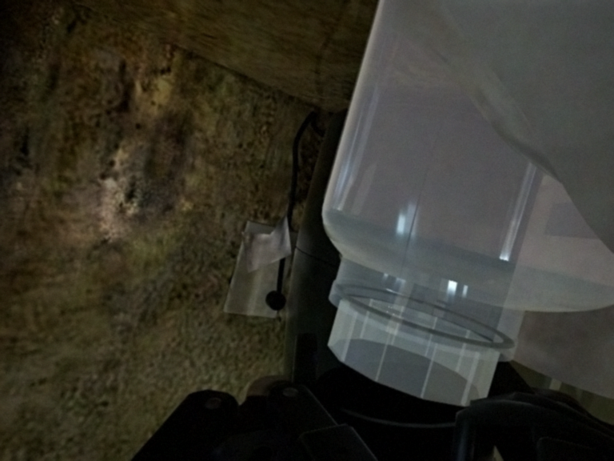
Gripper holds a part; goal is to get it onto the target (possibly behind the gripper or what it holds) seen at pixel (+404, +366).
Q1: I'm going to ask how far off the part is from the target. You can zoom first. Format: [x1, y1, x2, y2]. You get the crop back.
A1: [290, 201, 550, 461]
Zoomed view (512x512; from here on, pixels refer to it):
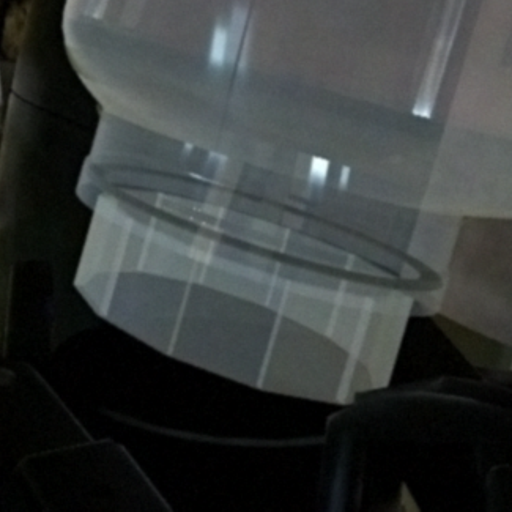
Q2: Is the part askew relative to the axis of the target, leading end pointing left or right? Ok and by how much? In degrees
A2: 14° left
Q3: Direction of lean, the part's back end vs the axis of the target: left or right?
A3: Right
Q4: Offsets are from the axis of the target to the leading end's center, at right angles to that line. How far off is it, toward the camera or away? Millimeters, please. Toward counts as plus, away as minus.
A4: -2.7 mm
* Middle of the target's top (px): (224, 326)
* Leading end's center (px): (218, 369)
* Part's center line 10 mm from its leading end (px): (217, 431)
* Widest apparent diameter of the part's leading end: 360 px
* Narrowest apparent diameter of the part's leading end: 126 px
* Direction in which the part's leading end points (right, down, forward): [0.02, -1.00, -0.02]
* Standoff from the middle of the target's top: 7.5 mm
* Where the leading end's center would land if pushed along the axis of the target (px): (231, 324)
